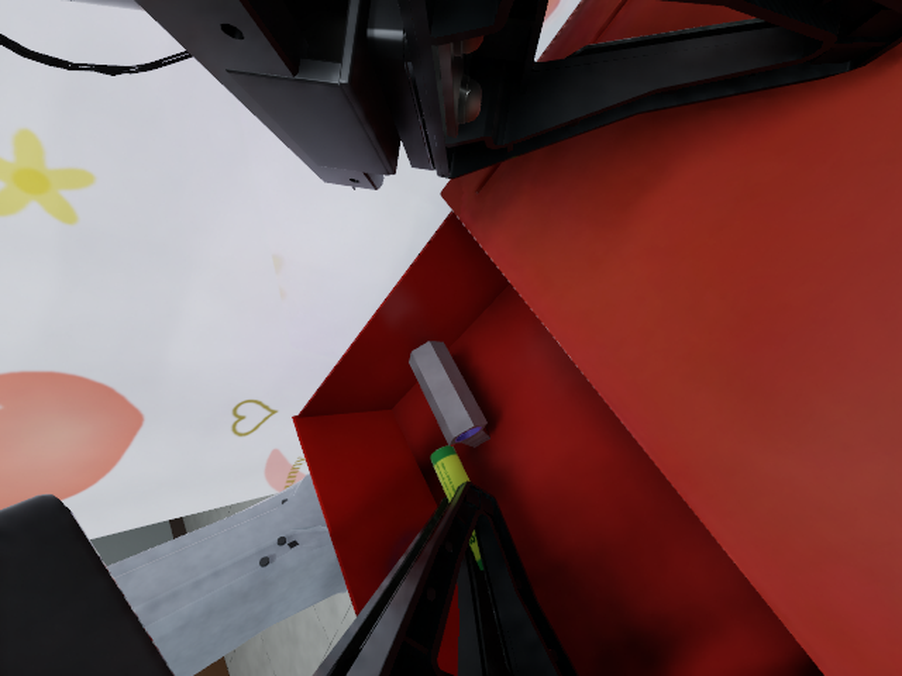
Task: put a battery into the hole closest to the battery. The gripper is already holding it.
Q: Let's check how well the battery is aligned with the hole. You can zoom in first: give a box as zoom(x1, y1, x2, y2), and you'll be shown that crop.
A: zoom(350, 360, 510, 520)
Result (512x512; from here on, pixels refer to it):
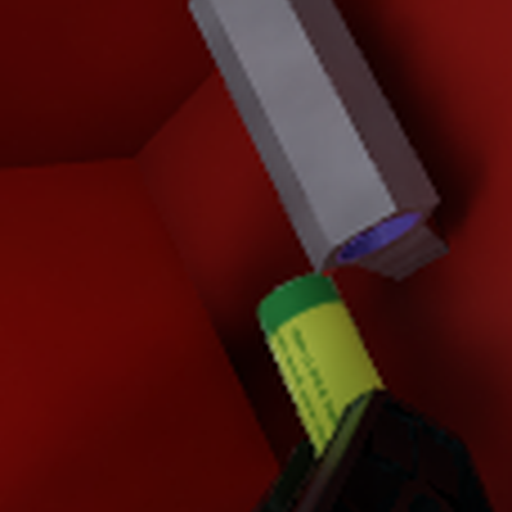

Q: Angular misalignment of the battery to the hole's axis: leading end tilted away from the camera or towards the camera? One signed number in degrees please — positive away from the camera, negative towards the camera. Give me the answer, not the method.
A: 7
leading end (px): (289, 286)
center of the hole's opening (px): (378, 237)
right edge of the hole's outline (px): (416, 217)
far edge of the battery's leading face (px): (296, 297)
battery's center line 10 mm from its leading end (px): (323, 360)
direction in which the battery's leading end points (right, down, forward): [-0.43, -0.72, 0.54]
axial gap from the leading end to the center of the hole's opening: 1.8 mm
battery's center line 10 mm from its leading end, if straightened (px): (324, 361)
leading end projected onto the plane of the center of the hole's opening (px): (283, 272)
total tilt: 7°
